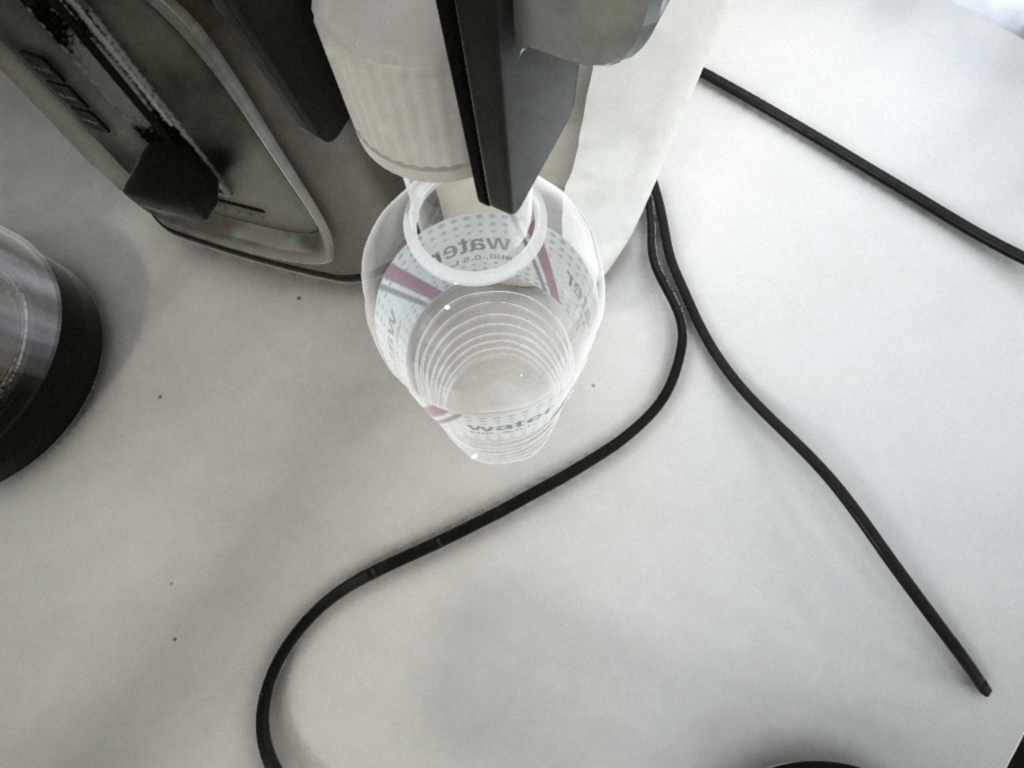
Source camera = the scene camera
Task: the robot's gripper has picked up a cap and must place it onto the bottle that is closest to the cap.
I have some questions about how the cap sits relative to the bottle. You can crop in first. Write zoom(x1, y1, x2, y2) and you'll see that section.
zoom(290, 10, 620, 340)
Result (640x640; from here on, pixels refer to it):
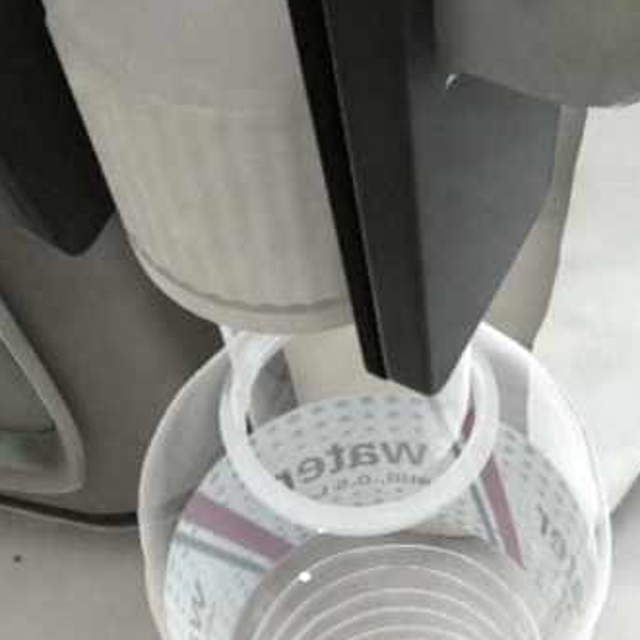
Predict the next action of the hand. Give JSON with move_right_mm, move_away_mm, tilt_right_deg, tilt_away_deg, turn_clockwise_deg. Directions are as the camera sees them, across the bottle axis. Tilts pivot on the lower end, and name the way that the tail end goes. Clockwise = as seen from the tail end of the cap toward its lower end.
{"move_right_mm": 3.0, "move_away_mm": -5.7, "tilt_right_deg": 0, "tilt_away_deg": 0, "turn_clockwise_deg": 0}
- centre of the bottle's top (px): (344, 281)
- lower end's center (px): (293, 195)
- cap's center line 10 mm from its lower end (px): (272, 75)
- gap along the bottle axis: 3.7 mm
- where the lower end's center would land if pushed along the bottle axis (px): (300, 232)
